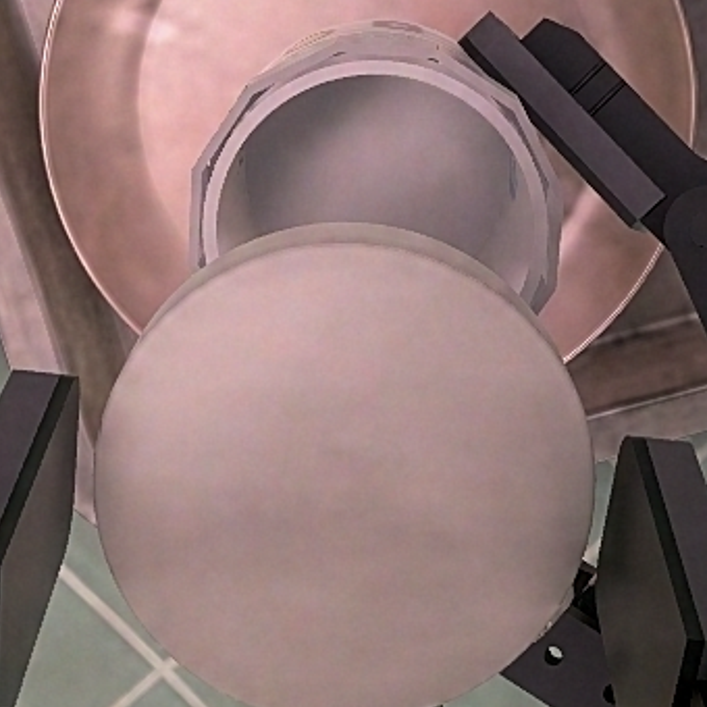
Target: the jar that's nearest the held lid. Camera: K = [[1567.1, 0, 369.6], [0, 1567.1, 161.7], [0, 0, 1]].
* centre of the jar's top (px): (375, 232)
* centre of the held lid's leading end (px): (359, 464)
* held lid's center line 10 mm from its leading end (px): (359, 496)
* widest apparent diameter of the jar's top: 346 px
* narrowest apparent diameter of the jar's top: 333 px
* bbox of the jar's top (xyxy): [203, 61, 547, 395]
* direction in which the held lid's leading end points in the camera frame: [0.00, -0.15, 0.99]
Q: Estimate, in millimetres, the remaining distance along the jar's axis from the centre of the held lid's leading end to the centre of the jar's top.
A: Hard to tell when looking along the axis: probably 17 to 39 mm. A side view would settle it.
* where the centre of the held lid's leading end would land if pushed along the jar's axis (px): (360, 363)
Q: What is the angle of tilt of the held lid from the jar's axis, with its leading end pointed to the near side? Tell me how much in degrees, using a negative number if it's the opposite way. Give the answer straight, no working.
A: -3
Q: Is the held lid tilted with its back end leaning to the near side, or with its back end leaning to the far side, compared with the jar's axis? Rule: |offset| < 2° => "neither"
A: near side
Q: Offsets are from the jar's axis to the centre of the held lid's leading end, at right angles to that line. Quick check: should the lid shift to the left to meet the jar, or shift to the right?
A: It should shift to the right.
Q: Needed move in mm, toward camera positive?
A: 18 mm
